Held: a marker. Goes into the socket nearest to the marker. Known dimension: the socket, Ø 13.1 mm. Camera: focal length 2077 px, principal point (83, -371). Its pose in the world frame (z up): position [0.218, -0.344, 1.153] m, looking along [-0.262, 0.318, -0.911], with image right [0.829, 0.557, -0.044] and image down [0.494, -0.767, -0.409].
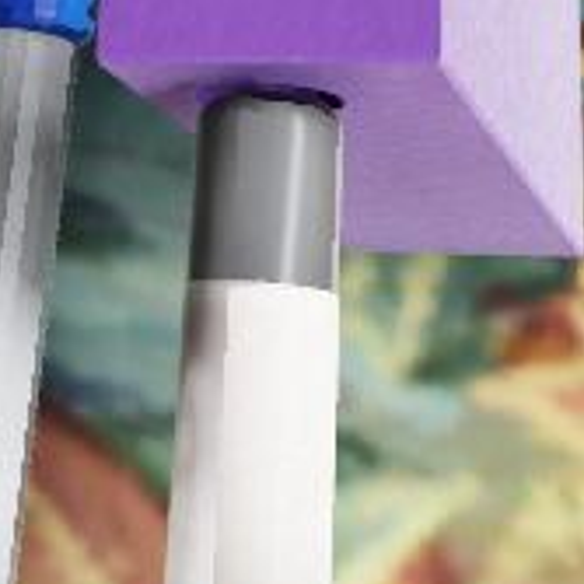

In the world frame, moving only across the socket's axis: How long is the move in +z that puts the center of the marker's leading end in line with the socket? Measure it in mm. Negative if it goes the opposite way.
-5.9

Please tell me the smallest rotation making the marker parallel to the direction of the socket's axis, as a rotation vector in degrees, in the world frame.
[-1, -1, 1]

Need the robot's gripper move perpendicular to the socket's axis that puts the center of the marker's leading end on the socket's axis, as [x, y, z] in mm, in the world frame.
[-0.1, -0.1, -5.9]

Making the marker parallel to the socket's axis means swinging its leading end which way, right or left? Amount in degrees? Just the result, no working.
Left, 1°

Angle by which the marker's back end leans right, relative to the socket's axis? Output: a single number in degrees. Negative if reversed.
-1

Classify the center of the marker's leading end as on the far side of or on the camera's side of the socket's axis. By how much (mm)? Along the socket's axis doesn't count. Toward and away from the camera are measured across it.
Camera's side, 5.9 mm

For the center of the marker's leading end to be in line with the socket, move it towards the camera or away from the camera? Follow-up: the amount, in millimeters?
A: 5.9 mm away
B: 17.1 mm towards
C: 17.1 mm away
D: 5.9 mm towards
A

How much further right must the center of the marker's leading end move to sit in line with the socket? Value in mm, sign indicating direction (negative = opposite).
-0.3

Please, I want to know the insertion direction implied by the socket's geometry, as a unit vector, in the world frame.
[-0.50, 0.87, 0.00]
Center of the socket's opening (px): (266, 99)
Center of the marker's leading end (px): (270, 100)
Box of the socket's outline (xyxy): [190, 82, 344, 115]
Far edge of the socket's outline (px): (266, 114)
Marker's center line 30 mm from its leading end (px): (251, 494)
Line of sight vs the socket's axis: 78°
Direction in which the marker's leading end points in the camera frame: [0.08, -0.92, 0.39]
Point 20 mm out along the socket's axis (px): (258, 346)
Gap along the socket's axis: 1.3 mm
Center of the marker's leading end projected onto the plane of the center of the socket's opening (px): (270, 85)
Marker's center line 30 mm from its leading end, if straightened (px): (256, 494)
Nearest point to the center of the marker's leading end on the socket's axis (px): (266, 114)
